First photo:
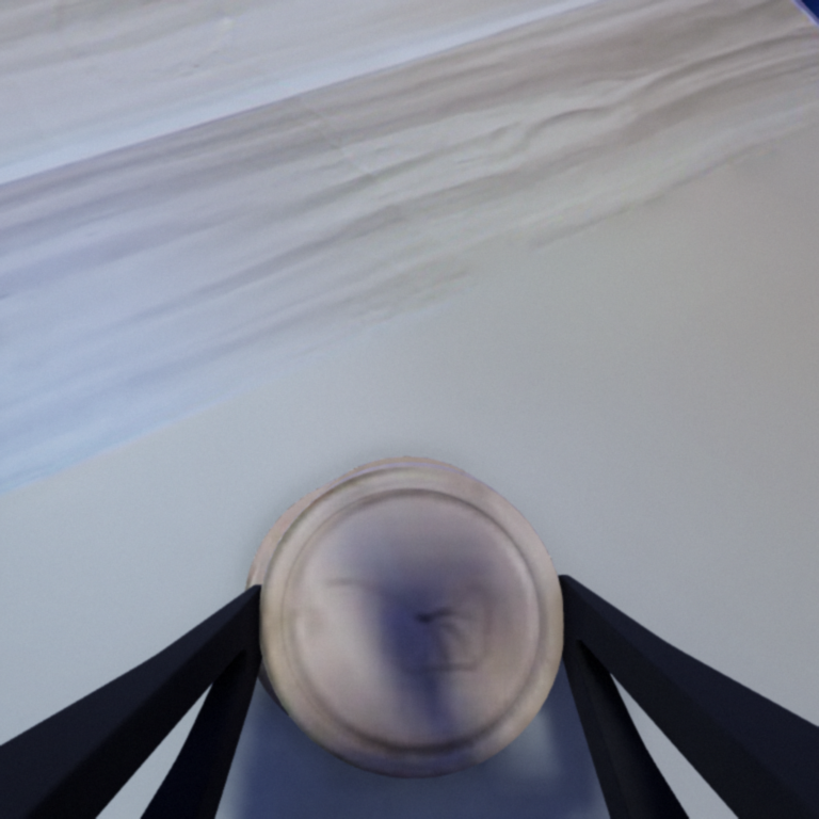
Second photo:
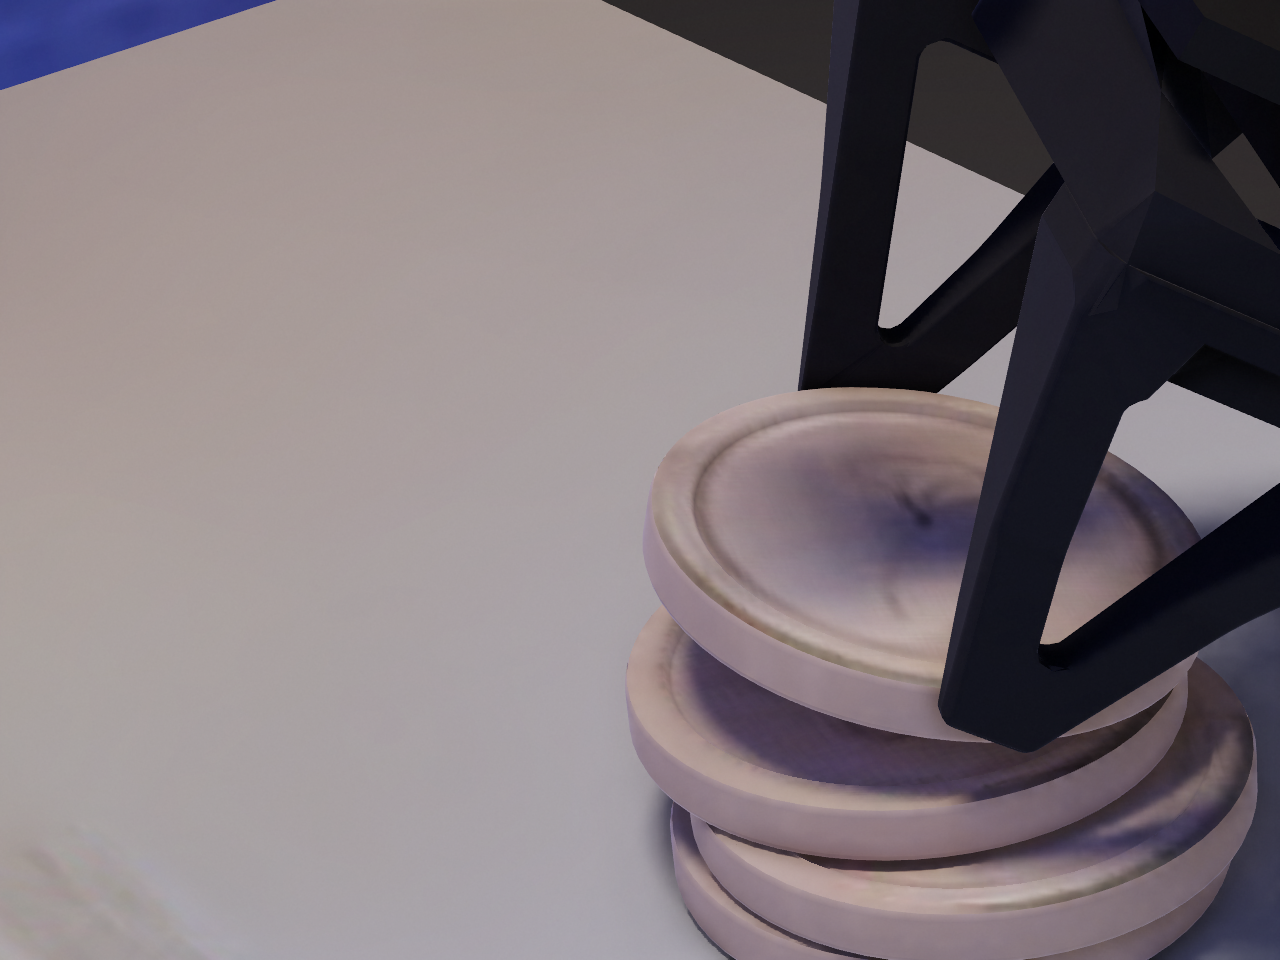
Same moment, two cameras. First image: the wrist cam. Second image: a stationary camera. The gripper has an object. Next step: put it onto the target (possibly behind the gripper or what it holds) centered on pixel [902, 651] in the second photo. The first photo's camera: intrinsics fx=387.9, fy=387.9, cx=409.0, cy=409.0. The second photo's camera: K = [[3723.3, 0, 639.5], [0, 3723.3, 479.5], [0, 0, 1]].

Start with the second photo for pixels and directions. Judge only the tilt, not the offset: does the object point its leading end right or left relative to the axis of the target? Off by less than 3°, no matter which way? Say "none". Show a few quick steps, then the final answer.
Leading end at (921, 581)
10 mm back along its center line: (933, 520)
If it were straight, that would be at (917, 519)
The difference has a component of 16.2 px right
At about 7.25 px/mm, that's 16.2 / 7.25 = 2.2 mm
Its tail end leans asin(2.2 / 10) = 13° that way, so its leading end points left
Answer: left
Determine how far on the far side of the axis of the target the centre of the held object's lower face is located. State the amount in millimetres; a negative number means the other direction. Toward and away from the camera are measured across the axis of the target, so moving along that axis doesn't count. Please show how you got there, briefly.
Leading end at (921, 581), target at (902, 651)
Gap along the axis ≈ 10.7 mm
Pushed straight on, it lands at (926, 646)
Its miss has a component of 3.3 px to the far side
Scale that way ≈ 3.72 px/mm
Offset = 3.3 / 3.72 = 0.9 mm
Answer: +0.9
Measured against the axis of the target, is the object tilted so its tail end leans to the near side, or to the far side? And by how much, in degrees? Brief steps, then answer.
If it were straight, the object would be seen about 59° from end-on
It's seen about 58° from end-on
Its tail end leans 59 - 58 = 1° to the near side, so its leading end points to the far side
Answer: near side, 1°
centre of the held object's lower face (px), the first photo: (410, 605)
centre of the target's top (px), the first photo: (407, 584)
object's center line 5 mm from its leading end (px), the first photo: (410, 613)
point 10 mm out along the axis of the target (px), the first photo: (409, 590)
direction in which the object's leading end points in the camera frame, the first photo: [0.02, 0.04, 1.00]
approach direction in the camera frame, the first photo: [-0.05, 0.25, 0.97]
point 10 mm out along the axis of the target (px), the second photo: (898, 590)
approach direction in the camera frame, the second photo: [0.10, 0.87, 0.48]
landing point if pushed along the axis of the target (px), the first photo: (408, 596)
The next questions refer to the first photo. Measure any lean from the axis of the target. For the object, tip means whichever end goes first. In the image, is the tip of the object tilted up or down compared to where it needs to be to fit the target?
up
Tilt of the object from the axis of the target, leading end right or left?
right
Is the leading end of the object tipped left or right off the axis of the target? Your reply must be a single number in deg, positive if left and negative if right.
-4
